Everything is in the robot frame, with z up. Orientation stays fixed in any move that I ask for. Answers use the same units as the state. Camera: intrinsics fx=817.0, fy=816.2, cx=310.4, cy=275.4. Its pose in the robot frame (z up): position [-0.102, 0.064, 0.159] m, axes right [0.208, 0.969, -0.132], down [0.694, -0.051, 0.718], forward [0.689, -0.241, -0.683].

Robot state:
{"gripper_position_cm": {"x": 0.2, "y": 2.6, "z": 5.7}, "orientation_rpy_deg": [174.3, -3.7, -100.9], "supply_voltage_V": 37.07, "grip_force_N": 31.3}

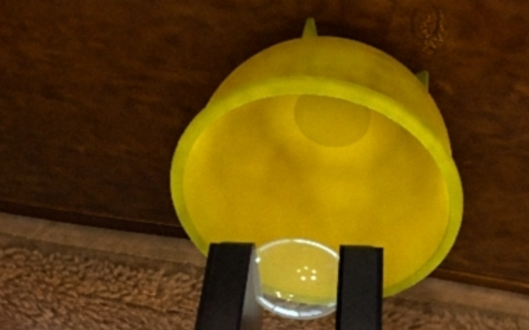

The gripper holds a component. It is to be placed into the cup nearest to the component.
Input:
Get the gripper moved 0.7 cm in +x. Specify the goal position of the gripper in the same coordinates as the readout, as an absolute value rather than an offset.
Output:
{"x": 0.9, "y": 2.6, "z": 5.7}
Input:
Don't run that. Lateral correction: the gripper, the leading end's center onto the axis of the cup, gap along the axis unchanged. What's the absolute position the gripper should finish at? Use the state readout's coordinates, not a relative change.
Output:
{"x": 0.7, "y": 2.5, "z": 5.7}
